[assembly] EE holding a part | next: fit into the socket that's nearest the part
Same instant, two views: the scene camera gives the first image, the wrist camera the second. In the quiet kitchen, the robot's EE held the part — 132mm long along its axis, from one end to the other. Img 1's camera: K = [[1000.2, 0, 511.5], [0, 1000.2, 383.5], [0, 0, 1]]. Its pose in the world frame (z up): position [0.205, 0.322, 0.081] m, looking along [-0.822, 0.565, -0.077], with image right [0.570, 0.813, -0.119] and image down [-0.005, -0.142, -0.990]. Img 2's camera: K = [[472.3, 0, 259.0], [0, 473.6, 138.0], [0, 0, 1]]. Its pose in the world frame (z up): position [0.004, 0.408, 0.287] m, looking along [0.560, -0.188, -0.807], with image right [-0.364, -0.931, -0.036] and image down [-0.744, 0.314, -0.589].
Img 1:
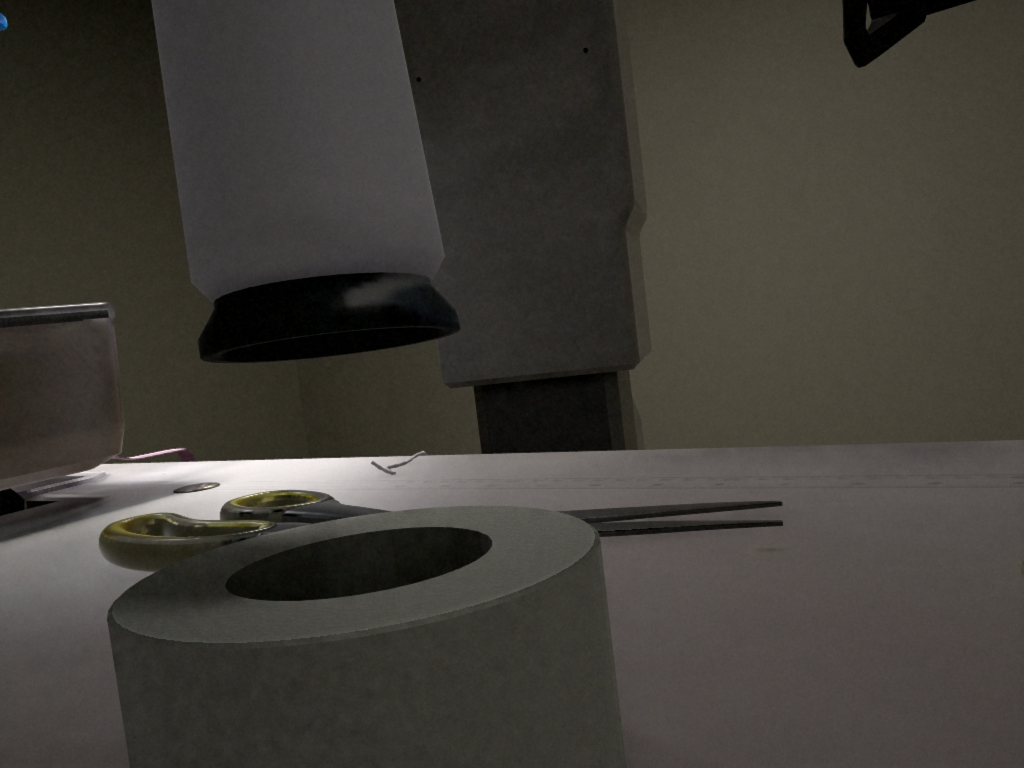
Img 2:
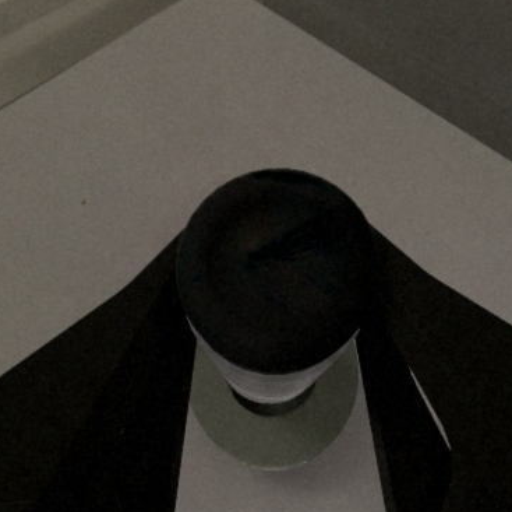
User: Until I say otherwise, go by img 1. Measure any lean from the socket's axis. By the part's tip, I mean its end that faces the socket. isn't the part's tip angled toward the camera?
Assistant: yes
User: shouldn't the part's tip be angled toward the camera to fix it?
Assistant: no
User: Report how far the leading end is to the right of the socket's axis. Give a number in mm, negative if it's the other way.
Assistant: 0.1
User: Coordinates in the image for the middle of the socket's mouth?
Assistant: (361, 559)
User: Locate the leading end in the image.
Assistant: (333, 345)
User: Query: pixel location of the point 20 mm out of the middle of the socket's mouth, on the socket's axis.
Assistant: (346, 445)
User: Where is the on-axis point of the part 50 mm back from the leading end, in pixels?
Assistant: (297, 56)
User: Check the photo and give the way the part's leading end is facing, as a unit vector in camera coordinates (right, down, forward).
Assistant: [0.13, 0.99, -0.04]
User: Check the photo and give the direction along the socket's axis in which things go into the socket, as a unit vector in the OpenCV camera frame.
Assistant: [0.12, 0.99, 0.08]
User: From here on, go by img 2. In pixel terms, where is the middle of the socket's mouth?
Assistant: (271, 363)
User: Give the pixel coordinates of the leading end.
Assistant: (269, 345)
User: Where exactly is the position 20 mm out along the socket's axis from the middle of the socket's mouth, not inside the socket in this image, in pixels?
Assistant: (270, 353)
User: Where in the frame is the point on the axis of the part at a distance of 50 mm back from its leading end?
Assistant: (265, 327)
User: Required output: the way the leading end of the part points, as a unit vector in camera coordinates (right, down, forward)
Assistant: [0.05, 0.49, 0.87]
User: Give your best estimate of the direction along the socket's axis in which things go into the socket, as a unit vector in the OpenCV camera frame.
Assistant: [0.04, 0.59, 0.81]
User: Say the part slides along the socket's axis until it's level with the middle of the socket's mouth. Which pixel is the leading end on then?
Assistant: (271, 363)
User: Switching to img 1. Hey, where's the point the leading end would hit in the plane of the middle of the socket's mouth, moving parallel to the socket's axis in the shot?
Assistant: (362, 559)
